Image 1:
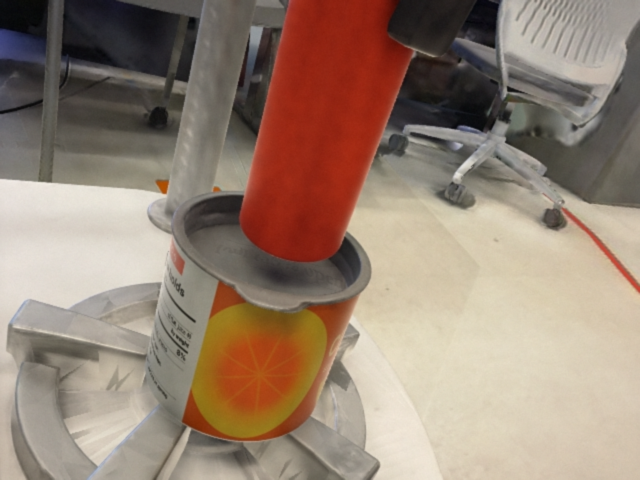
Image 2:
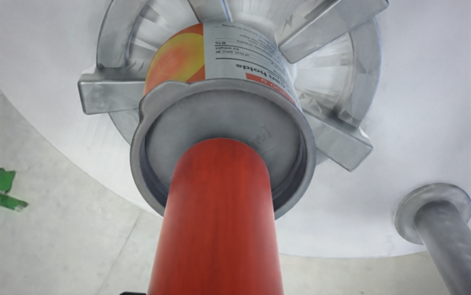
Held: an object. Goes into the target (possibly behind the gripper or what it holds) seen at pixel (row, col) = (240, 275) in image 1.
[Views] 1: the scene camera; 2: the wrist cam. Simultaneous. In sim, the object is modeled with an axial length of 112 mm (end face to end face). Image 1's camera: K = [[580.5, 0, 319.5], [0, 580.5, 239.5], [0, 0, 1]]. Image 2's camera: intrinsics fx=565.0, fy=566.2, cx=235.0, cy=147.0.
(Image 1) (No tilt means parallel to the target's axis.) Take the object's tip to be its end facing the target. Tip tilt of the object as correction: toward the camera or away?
As correction, the tip should be tilted 7.2° toward the camera.
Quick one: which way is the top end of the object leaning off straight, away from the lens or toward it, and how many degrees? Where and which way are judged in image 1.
Toward the lens, 7.2°
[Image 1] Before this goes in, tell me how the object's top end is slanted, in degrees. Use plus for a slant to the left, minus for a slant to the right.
+1.7°
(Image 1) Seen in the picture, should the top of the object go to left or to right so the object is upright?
right
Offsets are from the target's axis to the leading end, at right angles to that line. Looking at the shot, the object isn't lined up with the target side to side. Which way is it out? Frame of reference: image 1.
Right
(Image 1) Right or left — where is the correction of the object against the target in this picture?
Left
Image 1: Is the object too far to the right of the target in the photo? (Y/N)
Y
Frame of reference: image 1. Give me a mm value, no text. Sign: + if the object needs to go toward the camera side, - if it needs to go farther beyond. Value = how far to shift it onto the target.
4.0
